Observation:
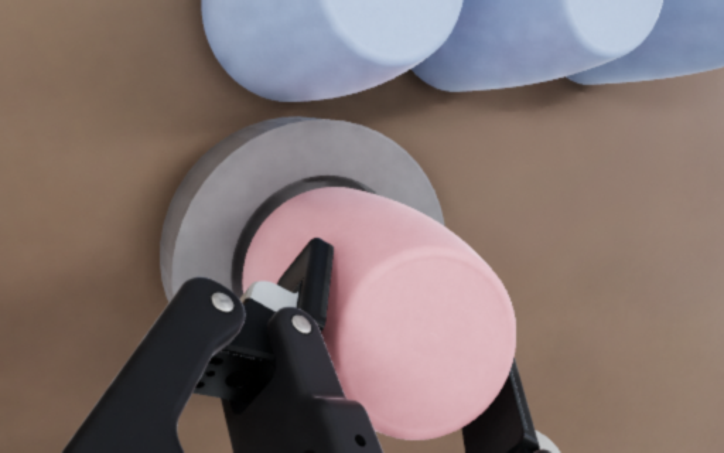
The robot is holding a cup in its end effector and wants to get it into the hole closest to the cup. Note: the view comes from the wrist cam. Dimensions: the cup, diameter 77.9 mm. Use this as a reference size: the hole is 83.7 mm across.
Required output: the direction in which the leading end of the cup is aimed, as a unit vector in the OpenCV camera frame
[-0.29, -0.09, 0.95]
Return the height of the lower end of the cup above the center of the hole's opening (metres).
0.0140 m
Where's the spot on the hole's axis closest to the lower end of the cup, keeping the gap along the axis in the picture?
(335, 276)
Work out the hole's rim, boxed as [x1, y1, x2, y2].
[231, 175, 404, 356]
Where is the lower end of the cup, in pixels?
(334, 277)
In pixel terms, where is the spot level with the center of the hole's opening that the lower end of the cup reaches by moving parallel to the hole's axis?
(322, 269)
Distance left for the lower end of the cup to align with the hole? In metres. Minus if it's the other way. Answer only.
-0.0007
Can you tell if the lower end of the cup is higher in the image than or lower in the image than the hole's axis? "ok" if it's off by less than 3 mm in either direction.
ok
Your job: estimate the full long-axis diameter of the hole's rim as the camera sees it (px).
187 px
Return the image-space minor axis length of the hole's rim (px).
166 px
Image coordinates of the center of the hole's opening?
(323, 268)
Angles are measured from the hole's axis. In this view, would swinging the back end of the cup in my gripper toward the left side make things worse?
Yes
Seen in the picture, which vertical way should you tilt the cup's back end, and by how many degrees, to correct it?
Down, 7°
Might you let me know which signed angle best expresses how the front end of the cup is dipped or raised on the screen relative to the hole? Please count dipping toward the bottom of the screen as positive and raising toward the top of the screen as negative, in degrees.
+7°
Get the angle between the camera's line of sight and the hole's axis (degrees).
27°
